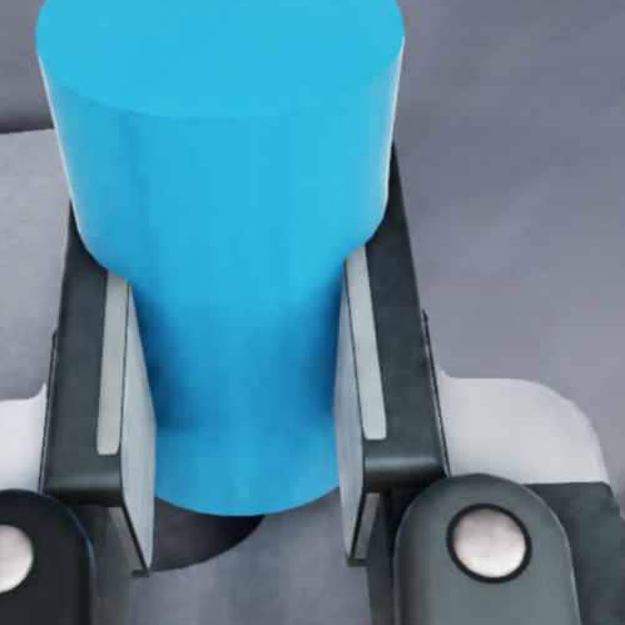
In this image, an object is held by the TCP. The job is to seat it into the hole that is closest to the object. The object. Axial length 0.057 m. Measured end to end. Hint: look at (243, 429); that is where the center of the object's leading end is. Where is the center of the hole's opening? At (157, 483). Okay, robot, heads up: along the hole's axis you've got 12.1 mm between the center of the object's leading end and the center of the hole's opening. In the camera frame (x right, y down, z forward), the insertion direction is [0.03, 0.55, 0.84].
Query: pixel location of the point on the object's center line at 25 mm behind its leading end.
(242, 298)
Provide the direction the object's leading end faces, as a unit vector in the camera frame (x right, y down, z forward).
[0.01, 0.61, 0.79]
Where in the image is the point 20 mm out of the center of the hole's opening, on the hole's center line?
(139, 410)
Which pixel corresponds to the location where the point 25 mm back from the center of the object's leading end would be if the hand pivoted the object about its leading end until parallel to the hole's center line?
(236, 313)
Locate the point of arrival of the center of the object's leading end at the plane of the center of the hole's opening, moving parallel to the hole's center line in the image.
(246, 472)
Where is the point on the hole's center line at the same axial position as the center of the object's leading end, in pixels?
(147, 442)
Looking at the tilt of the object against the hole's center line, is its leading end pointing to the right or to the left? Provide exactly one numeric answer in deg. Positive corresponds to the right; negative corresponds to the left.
-2
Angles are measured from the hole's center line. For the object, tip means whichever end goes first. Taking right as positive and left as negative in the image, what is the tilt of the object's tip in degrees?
-2°
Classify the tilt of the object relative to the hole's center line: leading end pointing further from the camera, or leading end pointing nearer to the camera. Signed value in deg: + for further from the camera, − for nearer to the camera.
-4
